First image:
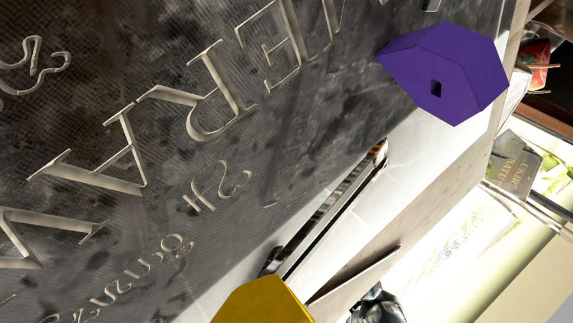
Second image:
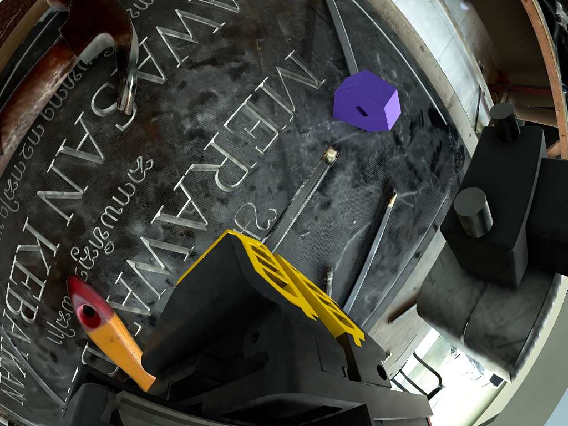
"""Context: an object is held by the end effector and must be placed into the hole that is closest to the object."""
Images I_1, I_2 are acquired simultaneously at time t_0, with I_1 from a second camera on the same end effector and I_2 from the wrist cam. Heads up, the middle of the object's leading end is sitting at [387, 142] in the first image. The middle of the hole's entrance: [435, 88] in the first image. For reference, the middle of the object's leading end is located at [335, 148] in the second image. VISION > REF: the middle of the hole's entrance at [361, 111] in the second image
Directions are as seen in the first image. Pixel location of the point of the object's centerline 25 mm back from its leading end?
[347, 188]
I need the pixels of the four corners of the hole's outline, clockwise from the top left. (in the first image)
[430, 78], [441, 83], [440, 98], [430, 93]
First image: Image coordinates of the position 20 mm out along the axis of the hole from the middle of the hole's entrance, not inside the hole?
[401, 118]
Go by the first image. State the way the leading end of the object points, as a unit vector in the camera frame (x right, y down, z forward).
[0.66, -0.69, 0.29]
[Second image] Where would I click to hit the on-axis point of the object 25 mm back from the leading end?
[311, 183]
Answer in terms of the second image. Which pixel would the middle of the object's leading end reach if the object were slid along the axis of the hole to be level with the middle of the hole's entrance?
[364, 108]
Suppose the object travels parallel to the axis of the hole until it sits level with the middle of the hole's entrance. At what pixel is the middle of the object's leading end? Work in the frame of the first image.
[445, 90]
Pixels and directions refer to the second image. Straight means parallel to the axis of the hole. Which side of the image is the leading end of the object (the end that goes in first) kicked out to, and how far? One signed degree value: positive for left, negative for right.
2°
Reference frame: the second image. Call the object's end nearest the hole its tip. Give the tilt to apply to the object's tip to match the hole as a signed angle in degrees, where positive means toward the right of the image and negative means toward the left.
+2°
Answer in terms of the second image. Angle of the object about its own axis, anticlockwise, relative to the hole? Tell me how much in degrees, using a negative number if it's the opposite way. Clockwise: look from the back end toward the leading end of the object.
+3
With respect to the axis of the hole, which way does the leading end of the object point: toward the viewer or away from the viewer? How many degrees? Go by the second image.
9° away
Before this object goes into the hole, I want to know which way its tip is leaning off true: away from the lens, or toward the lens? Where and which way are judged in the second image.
Away from the lens
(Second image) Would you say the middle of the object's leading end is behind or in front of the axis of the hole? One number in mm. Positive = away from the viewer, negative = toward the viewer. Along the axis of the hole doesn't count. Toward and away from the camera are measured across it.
-5
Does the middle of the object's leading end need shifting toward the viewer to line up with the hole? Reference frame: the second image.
no
